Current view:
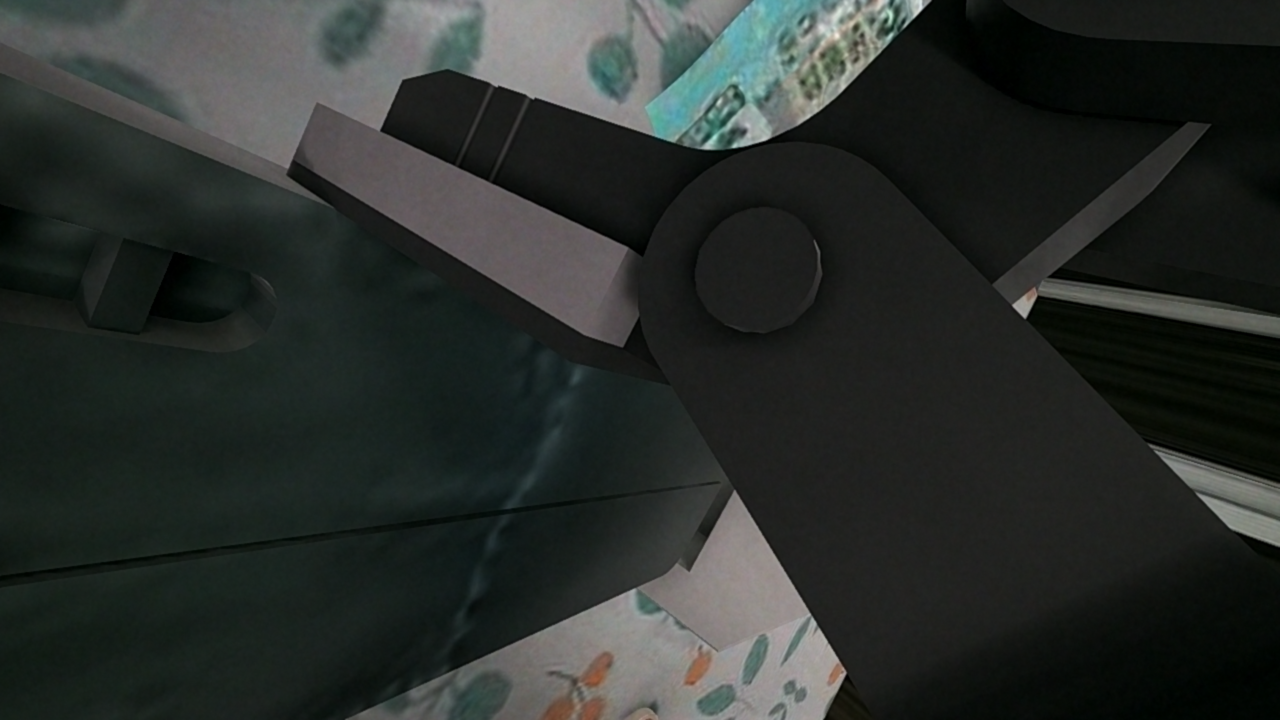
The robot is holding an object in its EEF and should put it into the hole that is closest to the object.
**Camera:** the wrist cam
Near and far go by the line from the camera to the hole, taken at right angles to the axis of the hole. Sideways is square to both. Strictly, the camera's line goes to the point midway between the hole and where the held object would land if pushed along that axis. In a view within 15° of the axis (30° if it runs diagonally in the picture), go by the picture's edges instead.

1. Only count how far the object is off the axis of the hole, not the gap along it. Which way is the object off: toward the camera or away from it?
Away from the camera, 1.5 mm.
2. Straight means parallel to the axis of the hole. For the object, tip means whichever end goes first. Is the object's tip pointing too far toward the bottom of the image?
Yes
